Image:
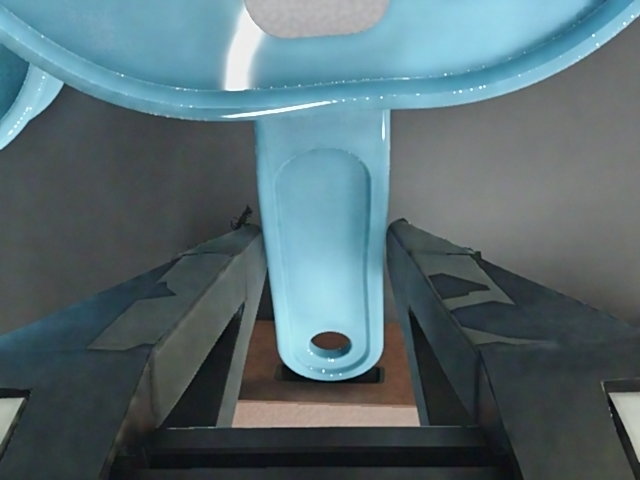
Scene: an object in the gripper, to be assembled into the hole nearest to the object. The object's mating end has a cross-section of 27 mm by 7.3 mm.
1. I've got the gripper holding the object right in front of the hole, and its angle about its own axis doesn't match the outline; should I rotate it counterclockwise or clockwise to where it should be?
Rotate it 4° clockwise.
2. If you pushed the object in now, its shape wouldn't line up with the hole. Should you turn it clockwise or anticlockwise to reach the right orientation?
Turn it clockwise.
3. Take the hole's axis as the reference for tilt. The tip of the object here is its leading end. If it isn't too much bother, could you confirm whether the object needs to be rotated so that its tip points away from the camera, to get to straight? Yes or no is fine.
No
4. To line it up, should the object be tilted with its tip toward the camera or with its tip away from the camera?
Tilt it 20° with its tip toward the camera.
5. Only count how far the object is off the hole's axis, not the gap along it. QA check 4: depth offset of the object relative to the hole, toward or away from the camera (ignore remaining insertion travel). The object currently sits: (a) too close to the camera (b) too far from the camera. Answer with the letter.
a
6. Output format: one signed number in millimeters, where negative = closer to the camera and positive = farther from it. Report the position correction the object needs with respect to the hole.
4.0
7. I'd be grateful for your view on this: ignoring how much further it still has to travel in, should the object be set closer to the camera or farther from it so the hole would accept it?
farther
